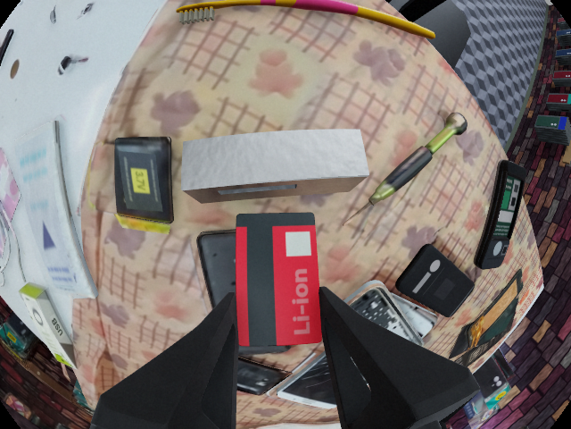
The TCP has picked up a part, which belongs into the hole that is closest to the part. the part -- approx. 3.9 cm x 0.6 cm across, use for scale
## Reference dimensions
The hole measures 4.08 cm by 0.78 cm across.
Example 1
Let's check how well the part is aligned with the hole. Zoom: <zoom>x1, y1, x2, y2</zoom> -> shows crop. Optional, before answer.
<zoom>180, 160, 400, 380</zoom>
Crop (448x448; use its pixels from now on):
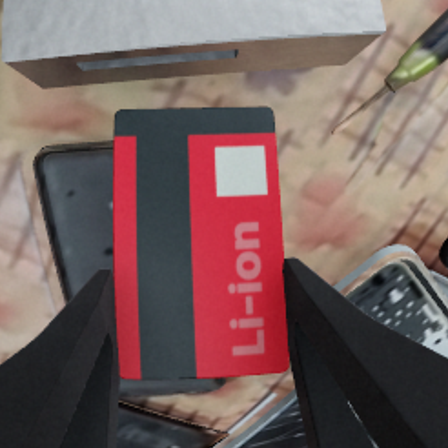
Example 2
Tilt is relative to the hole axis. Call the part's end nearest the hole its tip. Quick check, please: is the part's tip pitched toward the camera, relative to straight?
No
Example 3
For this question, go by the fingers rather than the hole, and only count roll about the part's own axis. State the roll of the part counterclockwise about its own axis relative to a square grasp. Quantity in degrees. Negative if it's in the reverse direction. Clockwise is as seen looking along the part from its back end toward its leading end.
-0.8
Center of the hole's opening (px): (157, 59)
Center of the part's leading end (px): (194, 111)
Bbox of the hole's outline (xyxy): [75, 49, 239, 70]
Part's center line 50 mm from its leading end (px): (201, 318)
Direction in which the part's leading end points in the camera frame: [-0.04, -0.95, 0.32]
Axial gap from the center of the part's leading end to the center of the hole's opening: 13.8 mm
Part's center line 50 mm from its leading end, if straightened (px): (211, 311)
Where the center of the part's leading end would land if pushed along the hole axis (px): (189, 57)
